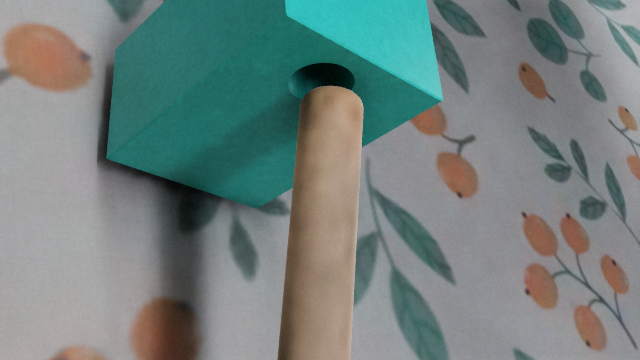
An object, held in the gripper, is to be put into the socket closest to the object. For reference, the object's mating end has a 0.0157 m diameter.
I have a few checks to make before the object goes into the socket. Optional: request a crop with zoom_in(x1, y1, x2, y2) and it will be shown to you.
zoom_in(160, 20, 440, 300)
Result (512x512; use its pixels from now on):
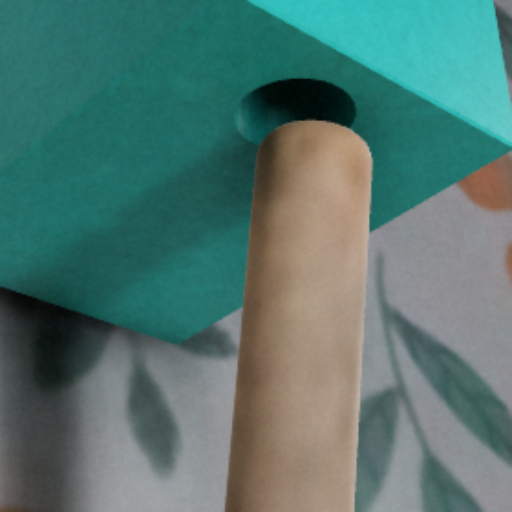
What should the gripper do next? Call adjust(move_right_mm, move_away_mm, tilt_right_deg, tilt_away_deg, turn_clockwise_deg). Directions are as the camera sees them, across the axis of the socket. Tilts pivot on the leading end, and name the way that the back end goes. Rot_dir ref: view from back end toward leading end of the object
adjust(-2.7, -2.5, 8, -6, 0)
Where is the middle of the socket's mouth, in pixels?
(295, 116)
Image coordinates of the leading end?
(316, 132)
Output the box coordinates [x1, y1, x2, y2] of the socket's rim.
[234, 78, 356, 150]
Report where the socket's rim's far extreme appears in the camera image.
(298, 150)
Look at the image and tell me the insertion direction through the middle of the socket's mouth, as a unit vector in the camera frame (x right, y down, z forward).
[-0.06, -0.88, 0.48]
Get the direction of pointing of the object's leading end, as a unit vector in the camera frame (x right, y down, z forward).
[0.07, -0.92, 0.38]
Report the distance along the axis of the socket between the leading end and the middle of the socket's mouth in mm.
1 mm
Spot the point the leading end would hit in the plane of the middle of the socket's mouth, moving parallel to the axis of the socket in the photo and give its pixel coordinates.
(315, 125)
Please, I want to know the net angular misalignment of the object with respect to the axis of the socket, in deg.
10°
